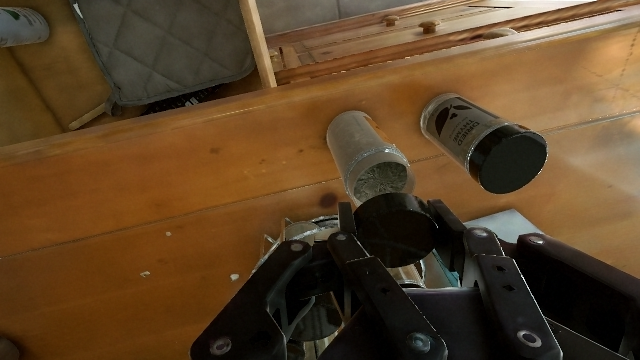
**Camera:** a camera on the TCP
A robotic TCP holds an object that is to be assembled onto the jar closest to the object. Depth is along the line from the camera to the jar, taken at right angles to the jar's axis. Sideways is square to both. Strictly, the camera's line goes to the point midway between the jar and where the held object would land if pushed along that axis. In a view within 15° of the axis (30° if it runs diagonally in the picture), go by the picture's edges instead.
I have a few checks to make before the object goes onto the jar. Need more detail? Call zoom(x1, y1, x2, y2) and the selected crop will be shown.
zoom(310, 90, 480, 260)
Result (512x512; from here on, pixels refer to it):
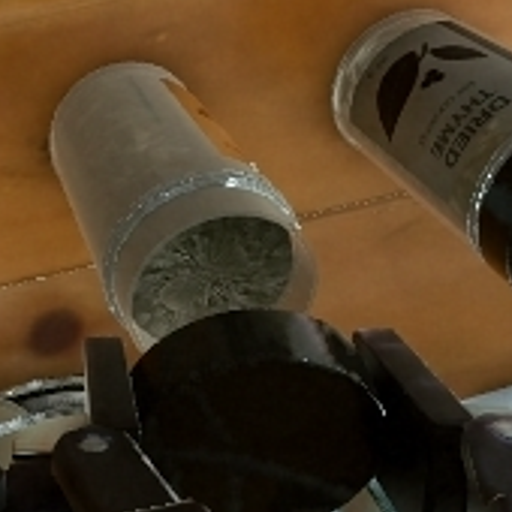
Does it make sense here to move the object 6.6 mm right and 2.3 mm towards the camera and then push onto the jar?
No. Tilt the object's tail end 10.3° right, pivoting on its leading end. Then make that move, and guide it straight on.
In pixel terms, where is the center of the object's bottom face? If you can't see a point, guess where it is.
[242, 403]
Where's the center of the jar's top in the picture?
[222, 298]
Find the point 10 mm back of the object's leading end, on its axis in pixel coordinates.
[252, 445]
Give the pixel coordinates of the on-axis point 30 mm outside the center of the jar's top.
[279, 391]
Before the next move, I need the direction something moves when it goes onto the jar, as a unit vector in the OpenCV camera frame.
[-0.14, -0.51, 0.85]
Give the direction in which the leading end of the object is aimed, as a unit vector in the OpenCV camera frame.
[0.01, -0.59, 0.81]
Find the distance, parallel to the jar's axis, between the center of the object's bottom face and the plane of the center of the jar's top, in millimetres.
26.0 mm
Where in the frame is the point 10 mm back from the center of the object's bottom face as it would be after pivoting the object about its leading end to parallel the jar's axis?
[262, 440]
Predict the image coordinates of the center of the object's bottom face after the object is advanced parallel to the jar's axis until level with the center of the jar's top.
[198, 322]
